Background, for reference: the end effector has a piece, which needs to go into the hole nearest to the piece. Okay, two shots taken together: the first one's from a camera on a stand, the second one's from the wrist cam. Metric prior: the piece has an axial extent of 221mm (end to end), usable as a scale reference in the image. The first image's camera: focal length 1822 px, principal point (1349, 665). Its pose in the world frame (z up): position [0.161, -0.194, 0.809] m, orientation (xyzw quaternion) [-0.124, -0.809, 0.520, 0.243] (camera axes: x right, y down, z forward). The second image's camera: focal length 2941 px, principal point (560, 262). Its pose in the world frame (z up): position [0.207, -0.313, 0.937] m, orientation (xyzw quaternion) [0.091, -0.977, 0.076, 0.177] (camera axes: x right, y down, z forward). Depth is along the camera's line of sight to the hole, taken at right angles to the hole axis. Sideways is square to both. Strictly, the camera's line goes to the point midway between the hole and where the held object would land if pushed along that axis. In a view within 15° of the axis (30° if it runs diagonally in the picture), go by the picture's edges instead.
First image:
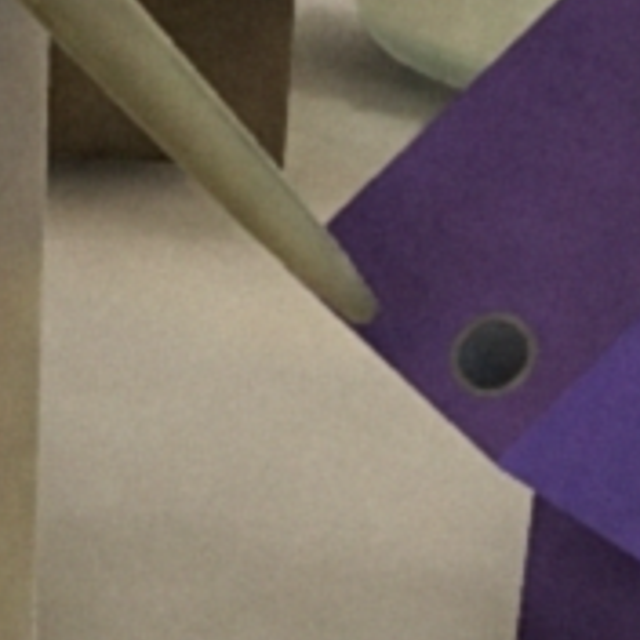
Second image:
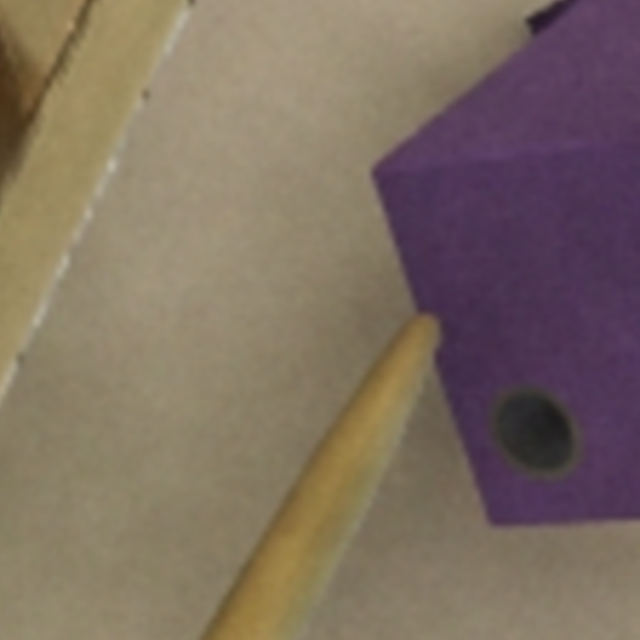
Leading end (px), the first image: (363, 311)
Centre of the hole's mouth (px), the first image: (493, 354)
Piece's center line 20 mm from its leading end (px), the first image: (236, 172)
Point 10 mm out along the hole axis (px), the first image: (413, 294)
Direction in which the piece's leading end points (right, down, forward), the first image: [-0.13, 0.24, 0.96]
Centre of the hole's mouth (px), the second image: (535, 433)
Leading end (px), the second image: (426, 325)
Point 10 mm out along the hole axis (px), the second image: (458, 512)
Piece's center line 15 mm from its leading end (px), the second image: (344, 470)
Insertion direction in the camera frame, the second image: [0.44, -0.42, 0.79]
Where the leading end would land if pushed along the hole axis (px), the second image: (441, 311)
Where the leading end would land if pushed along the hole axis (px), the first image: (379, 322)
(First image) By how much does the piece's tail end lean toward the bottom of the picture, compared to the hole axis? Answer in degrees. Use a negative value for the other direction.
-7
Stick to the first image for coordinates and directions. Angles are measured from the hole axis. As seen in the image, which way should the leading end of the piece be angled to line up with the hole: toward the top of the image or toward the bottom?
top
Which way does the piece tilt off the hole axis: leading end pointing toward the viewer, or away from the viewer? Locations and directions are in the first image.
Away
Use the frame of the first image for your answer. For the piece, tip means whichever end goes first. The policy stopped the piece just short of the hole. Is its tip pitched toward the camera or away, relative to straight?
Its tip is pitched away from the camera.
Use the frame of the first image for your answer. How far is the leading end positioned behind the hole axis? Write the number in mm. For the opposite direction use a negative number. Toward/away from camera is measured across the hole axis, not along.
9.0
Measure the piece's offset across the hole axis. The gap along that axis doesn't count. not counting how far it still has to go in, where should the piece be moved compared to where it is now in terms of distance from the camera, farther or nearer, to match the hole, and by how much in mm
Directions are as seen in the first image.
nearer, 9.0 mm
